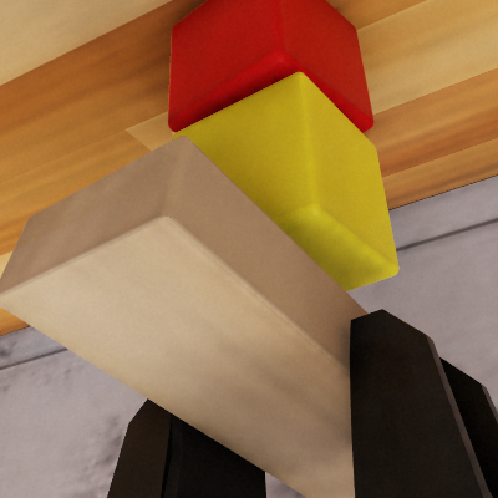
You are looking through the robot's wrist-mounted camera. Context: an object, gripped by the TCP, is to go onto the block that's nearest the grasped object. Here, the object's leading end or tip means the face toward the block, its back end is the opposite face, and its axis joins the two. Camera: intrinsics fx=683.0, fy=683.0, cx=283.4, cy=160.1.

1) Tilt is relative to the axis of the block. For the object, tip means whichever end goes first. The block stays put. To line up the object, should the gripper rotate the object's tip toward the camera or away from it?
Rotate the tip 12° toward the camera.

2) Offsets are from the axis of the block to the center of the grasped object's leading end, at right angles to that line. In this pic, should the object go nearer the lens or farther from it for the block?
Nearer

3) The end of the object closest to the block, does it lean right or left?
It leans right.
